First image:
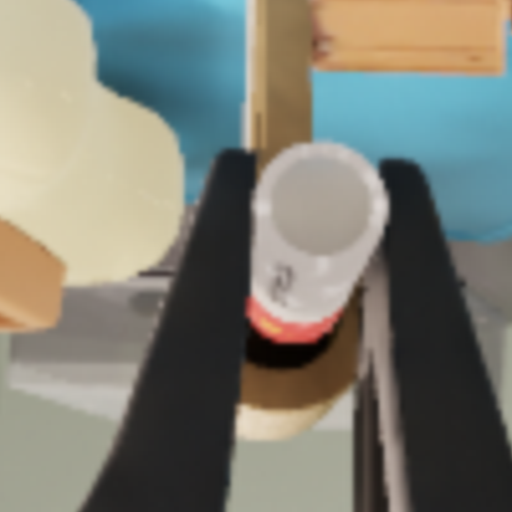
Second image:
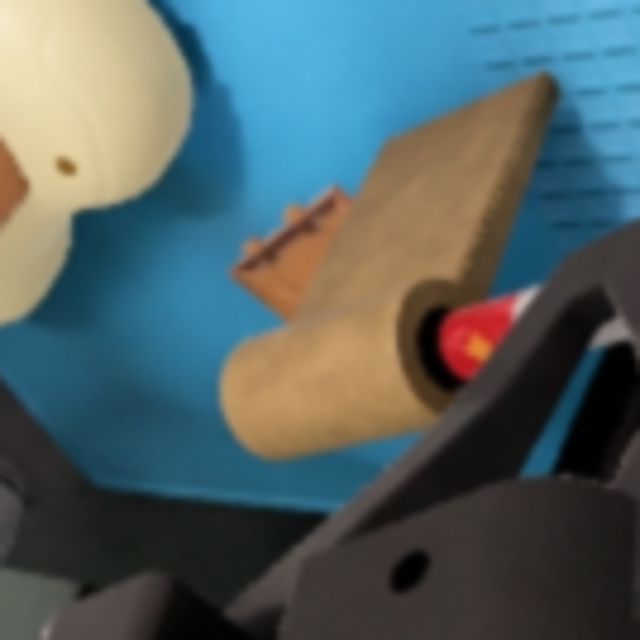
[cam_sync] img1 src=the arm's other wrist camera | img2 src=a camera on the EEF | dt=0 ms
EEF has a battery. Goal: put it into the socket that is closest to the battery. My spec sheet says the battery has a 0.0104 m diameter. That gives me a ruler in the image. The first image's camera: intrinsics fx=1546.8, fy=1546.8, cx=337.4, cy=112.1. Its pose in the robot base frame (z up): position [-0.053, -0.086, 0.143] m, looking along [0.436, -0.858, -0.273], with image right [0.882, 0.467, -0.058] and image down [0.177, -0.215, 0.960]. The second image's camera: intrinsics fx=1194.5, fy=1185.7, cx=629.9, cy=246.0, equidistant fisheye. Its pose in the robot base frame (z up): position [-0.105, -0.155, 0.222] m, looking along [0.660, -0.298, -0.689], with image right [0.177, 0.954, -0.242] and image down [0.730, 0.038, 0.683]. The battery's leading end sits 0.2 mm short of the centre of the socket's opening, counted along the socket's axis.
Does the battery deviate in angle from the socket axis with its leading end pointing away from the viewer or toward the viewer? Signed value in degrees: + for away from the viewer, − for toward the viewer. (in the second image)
0
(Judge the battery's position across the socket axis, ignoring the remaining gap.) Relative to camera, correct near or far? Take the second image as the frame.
Near
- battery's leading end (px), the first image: (293, 295)
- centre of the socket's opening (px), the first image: (281, 306)
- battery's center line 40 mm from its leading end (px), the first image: (317, 215)
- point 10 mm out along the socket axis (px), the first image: (285, 291)
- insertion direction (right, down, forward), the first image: [-0.08, 0.27, 0.96]
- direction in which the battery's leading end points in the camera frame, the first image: [-0.08, 0.27, 0.96]
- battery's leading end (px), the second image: (457, 347)
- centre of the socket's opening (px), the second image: (448, 349)
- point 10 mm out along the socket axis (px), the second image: (499, 335)
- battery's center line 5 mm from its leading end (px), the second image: (482, 340)
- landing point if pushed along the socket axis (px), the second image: (456, 348)
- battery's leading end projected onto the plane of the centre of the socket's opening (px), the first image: (293, 296)
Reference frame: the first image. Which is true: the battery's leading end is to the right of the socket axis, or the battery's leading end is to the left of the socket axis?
right
